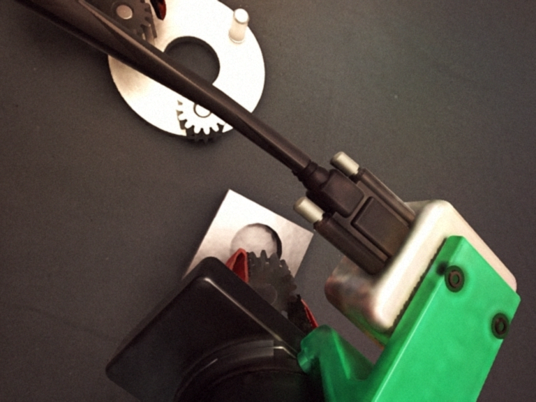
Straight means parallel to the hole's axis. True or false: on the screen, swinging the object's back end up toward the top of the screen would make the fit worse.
False
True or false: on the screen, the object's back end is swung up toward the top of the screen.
False
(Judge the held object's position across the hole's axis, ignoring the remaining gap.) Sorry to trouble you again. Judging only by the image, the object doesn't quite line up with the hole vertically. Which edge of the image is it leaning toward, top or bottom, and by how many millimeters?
Bottom, 15.5 mm
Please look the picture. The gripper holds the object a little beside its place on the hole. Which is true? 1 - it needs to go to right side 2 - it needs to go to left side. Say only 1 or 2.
1
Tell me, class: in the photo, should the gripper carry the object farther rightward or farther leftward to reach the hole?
It should carry it farther rightward.
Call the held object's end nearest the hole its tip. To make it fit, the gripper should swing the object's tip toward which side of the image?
Left
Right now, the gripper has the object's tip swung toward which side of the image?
Right
